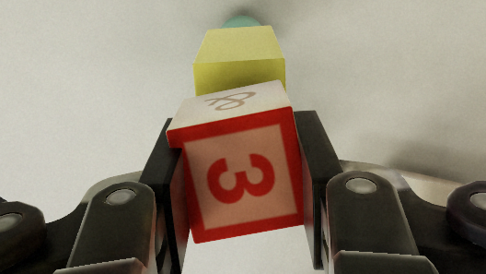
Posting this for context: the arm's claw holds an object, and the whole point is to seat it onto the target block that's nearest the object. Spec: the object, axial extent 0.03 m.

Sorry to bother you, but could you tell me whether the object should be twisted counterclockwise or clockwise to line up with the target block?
Clockwise
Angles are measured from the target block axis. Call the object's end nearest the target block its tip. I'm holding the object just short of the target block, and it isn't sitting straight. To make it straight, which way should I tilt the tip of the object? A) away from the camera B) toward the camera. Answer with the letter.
B
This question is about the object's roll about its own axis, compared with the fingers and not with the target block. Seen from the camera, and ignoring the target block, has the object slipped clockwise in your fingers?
No
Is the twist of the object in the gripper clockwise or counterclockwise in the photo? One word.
counterclockwise
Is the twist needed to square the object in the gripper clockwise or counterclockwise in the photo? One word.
clockwise
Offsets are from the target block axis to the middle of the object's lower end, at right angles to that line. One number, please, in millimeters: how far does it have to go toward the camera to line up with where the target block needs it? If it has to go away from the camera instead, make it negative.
+7.8 mm
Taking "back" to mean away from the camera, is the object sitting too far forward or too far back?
too far back
